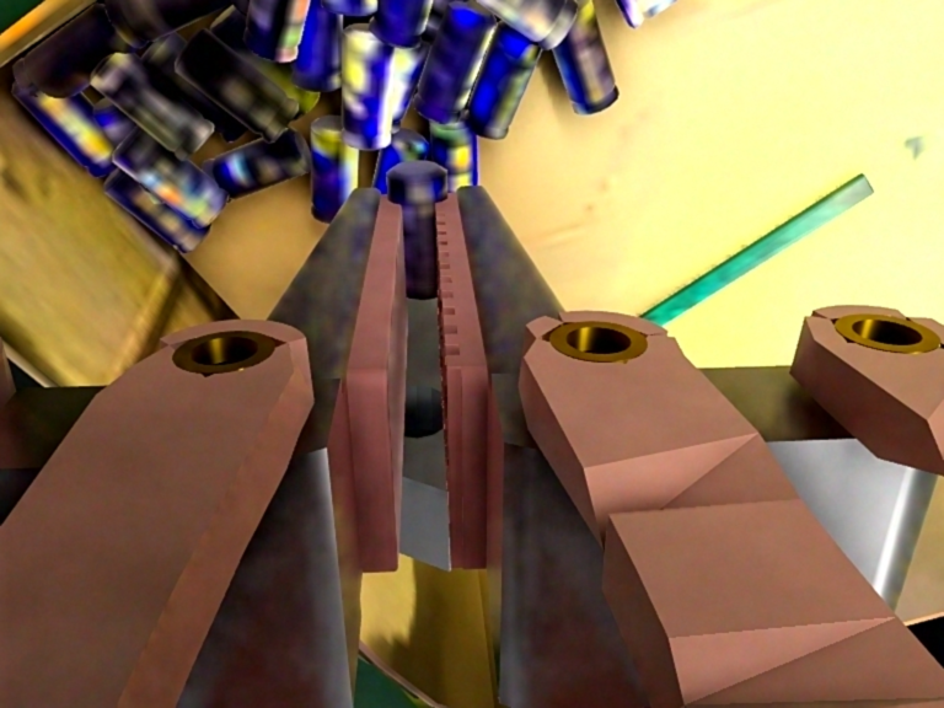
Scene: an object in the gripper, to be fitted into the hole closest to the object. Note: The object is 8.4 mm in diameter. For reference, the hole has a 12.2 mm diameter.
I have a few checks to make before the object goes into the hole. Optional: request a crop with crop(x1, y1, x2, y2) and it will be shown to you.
crop(200, 150, 620, 570)
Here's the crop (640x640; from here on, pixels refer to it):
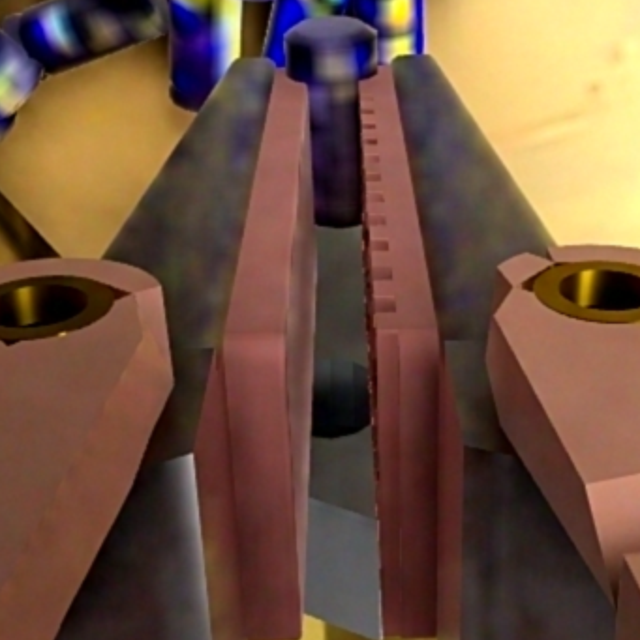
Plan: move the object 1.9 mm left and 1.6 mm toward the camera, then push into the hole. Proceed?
Not yet. Tilt the object's back end 9.9° toward the camera, pivoting on its leading end. Then make that move, and push it straight in.
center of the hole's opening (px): [329, 397]
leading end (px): [339, 212]
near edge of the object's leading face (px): [340, 233]
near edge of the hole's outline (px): [331, 438]
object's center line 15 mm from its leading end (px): [331, 63]
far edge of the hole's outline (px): [328, 358]
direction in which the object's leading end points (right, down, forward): [0.01, 0.85, 0.53]
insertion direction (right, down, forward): [-0.01, 0.74, 0.67]
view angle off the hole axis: 43.7°
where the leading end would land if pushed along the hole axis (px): [346, 386]
